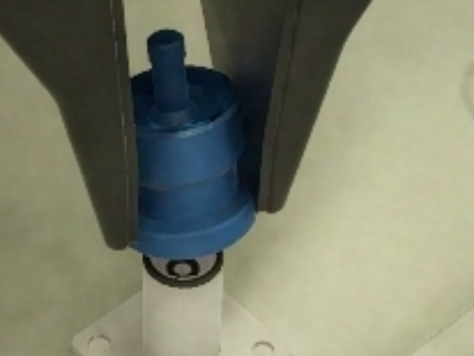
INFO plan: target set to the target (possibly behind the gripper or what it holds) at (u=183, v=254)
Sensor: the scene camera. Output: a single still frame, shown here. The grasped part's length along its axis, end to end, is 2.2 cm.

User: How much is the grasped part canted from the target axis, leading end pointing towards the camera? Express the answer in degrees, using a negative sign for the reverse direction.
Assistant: +13
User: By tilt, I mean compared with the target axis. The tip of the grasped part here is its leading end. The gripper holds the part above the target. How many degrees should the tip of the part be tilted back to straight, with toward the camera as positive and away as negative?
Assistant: -13°
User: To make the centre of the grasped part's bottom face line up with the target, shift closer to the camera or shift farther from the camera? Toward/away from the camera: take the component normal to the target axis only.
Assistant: Closer
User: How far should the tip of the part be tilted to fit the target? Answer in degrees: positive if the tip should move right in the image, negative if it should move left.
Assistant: -7°
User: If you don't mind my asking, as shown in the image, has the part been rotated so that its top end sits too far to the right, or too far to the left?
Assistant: Its top end sits 7° too far to the left.
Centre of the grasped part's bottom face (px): (186, 221)
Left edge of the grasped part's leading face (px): (115, 226)
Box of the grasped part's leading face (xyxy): [115, 180, 257, 263]
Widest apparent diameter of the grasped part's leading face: 142 px
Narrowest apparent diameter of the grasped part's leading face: 81 px
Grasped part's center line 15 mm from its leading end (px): (172, 99)
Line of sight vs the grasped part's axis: 55°
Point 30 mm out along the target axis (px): (188, 47)
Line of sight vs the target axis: 41°
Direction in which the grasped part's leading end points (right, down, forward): [0.10, 0.80, 0.59]
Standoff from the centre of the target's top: 3.1 mm
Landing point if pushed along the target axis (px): (186, 240)
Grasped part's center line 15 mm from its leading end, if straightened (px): (189, 120)
